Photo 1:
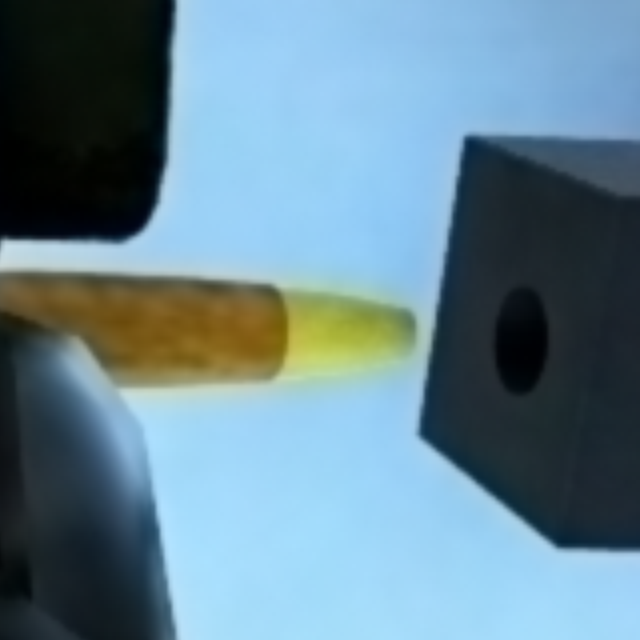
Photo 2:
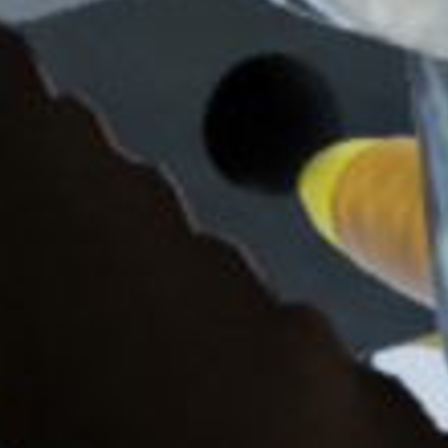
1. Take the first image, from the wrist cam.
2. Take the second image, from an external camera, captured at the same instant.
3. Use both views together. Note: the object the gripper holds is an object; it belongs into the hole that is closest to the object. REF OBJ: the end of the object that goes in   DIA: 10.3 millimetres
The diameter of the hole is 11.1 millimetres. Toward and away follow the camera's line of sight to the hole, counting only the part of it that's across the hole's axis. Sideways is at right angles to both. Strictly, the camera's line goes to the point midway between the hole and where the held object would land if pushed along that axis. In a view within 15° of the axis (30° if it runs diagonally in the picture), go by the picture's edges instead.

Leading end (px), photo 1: (410, 333)
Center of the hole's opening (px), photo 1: (520, 340)
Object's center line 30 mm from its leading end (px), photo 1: (121, 332)
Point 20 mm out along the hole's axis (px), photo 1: (325, 334)
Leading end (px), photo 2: (329, 184)
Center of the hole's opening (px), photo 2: (273, 125)
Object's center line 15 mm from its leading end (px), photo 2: (397, 206)
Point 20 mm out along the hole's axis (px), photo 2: (354, 157)
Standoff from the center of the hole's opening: 0.0097 m
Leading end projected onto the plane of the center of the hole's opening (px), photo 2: (291, 167)
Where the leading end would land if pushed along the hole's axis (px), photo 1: (503, 336)
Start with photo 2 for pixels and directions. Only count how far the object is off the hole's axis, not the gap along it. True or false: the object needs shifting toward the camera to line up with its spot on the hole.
True
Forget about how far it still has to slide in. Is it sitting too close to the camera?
No
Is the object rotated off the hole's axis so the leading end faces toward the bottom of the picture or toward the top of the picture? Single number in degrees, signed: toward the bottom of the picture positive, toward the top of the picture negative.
2
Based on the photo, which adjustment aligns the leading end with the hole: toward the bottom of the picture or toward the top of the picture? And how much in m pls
Up, 0.0025 m
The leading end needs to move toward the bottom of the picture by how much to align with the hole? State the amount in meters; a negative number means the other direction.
-0.0025
